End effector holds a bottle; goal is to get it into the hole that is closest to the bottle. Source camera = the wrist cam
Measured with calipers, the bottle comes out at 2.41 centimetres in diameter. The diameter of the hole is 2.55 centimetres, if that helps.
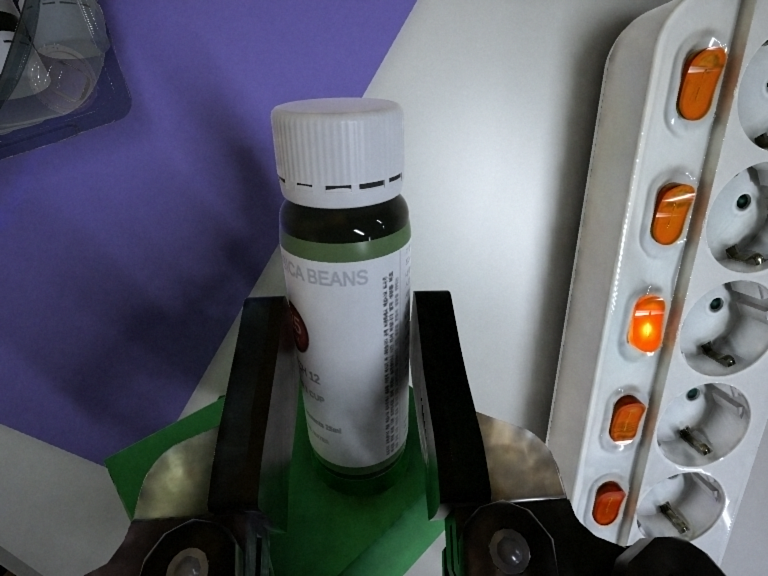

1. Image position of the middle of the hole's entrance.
(360, 450)

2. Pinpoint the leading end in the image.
(359, 444)

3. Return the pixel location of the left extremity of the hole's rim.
(311, 447)

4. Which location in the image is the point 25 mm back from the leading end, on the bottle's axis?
(354, 367)

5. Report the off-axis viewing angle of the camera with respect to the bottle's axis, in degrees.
40.2°

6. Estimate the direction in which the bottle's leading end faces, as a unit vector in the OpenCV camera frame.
[0.02, 0.87, 0.50]

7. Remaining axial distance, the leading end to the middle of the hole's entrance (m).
0.0047 m

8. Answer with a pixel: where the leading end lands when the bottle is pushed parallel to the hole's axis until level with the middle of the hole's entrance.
(359, 456)

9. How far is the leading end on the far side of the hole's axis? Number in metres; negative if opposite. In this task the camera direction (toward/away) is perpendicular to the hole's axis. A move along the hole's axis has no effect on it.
-0.0018

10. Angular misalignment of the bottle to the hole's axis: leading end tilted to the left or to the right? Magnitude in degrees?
right, 4.9°

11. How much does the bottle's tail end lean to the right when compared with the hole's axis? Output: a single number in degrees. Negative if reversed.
-4.9

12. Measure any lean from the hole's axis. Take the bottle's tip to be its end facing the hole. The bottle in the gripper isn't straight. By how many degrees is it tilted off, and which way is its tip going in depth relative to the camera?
2.2°, tip toward the camera

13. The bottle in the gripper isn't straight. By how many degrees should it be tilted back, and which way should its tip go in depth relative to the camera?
2.2°, tip away from the camera

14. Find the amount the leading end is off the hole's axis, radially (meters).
0.0018 m
